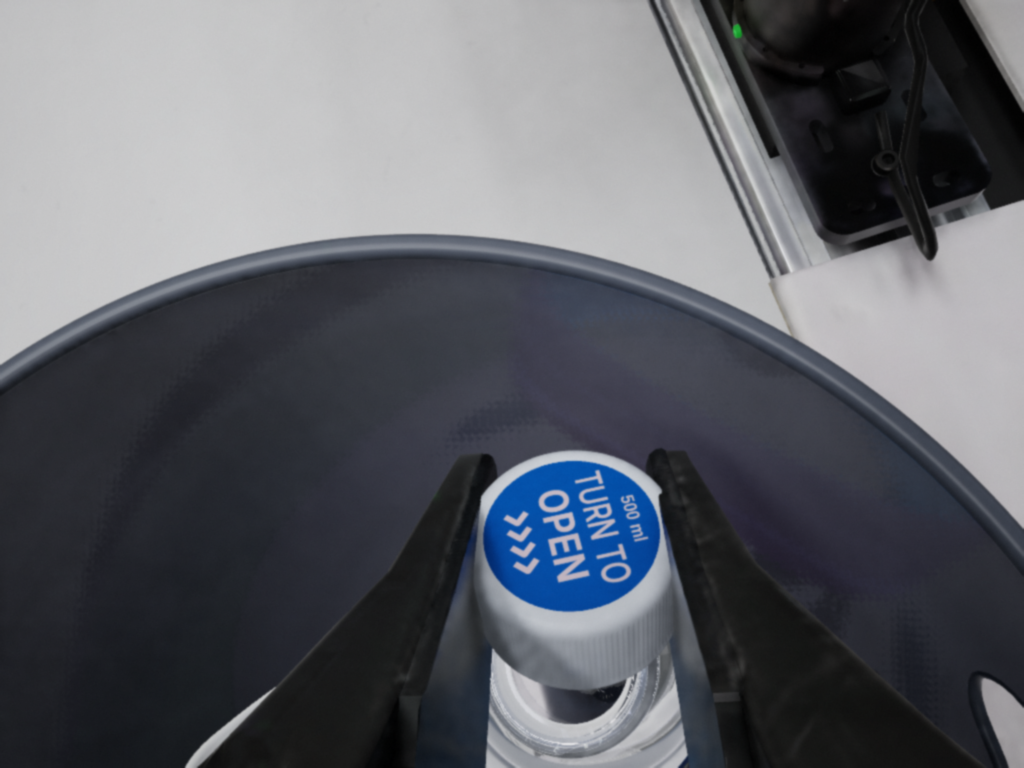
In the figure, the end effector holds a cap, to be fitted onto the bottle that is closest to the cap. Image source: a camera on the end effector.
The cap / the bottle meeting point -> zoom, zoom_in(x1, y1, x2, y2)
zoom_in(440, 208, 1000, 768)
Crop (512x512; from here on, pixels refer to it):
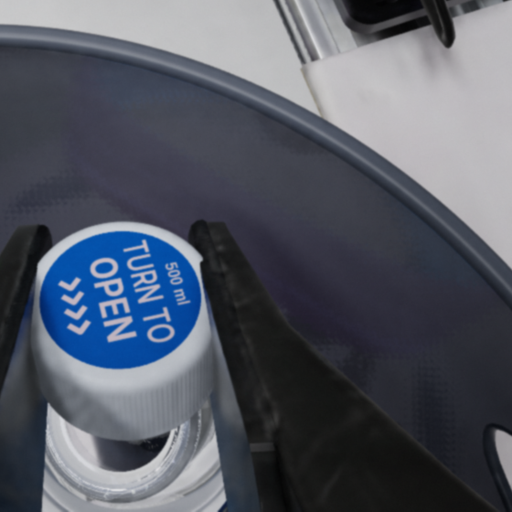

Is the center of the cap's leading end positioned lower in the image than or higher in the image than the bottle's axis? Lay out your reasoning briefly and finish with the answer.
Leading end at (126, 350), bottle at (112, 418)
Gap along the axis ≈ 10.4 mm
Pushed straight on, it lands at (128, 352)
Its miss has a component of 66.2 px up in the image
Scale that way ≈ 5.87 px/mm
Offset = 66.2 / 5.87 = 11.3 mm
Answer: higher

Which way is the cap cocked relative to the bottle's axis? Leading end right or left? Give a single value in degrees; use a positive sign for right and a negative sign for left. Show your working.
Leading end at (126, 350)
10 mm back along its center line: (122, 318)
If it were straight, that would be at (123, 347)
The difference has a component of 1.1 px left
At about 6.44 px/mm, that's 1.1 / 6.44 = 0.2 mm
Its back end leans asin(0.2 / 10) = 1° that way, so its leading end points right
Answer: 1

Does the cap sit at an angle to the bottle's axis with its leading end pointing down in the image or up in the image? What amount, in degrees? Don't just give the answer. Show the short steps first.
Leading end at (126, 350)
10 mm back along its center line: (122, 318)
If it were straight, that would be at (123, 347)
The difference has a component of 29.7 px up in the image
At about 6.56 px/mm, that's 29.7 / 6.56 = 4.5 mm
Its back end leans asin(4.5 / 10) = 27° that way, so its leading end points down in the image
Answer: down, 27°

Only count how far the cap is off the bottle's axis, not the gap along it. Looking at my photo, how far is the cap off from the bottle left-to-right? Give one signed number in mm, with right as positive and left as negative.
+3.0 mm

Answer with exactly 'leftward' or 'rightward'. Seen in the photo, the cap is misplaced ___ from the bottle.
rightward
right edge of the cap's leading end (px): (221, 349)
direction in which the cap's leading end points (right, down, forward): [0.12, 0.67, 0.73]
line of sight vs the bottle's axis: 4°
